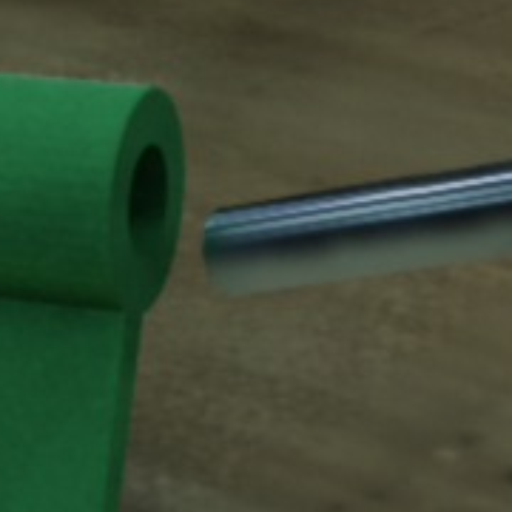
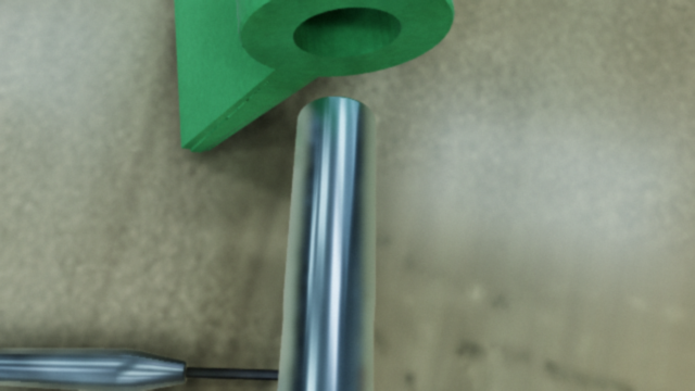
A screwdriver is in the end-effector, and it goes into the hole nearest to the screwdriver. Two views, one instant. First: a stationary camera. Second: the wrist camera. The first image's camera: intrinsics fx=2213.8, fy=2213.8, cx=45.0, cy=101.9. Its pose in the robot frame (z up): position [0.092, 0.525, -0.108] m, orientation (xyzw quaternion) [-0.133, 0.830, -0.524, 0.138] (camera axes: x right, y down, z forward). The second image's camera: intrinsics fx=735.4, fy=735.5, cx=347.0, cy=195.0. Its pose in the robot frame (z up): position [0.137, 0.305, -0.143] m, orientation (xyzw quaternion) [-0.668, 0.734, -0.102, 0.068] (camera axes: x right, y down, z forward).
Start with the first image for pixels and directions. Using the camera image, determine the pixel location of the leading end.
(224, 251)
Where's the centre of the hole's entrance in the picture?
(148, 201)
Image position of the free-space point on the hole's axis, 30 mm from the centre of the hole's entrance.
(385, 225)
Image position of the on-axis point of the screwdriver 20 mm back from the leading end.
(368, 229)
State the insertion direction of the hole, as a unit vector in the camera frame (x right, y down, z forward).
[-0.93, -0.08, 0.37]
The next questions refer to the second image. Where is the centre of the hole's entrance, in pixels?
(347, 34)
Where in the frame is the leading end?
(336, 120)
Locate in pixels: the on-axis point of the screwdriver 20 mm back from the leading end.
(332, 248)
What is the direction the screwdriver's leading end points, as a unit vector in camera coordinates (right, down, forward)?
[0.02, -0.84, 0.54]
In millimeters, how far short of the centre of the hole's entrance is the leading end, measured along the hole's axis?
10 mm
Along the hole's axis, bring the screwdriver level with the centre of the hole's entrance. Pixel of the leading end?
(329, 50)
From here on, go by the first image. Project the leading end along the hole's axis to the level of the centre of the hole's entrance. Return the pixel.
(144, 243)
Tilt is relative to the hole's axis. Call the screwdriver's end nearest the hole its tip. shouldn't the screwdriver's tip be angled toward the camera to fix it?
yes
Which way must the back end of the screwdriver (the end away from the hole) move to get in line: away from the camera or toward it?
Away from the camera
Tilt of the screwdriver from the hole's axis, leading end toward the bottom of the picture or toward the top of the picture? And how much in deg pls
13 degrees down
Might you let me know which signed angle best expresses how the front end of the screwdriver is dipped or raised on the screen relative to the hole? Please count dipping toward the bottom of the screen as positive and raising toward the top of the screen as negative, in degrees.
+13°
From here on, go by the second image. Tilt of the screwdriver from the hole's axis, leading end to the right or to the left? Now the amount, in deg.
6 degrees right
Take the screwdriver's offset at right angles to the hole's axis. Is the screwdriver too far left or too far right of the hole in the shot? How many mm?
Left, 3 mm
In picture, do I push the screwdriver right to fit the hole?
Yes
